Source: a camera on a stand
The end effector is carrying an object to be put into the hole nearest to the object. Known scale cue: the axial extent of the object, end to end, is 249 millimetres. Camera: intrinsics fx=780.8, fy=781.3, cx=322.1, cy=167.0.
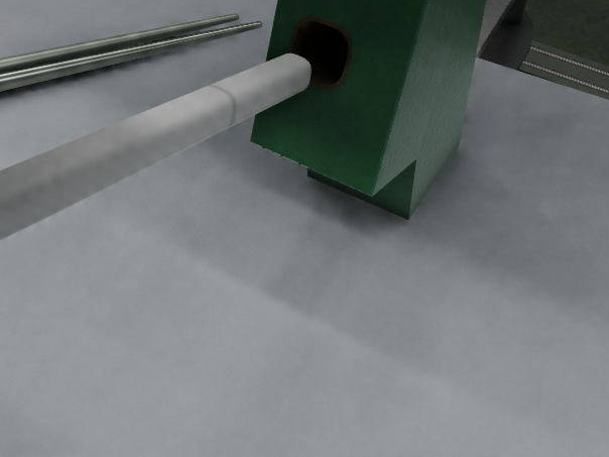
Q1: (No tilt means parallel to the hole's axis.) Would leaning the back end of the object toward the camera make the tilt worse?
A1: No
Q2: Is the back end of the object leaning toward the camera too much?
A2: No
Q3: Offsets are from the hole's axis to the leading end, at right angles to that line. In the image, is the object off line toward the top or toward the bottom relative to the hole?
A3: Toward the bottom
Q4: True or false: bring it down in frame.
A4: False
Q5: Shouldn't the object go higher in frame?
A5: Yes
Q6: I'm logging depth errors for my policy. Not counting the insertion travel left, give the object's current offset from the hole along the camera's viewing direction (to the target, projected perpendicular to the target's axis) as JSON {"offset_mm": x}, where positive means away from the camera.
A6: {"offset_mm": 4.0}
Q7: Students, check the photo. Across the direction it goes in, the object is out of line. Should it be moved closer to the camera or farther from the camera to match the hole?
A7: Closer
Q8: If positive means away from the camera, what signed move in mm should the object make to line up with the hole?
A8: -4.0 mm
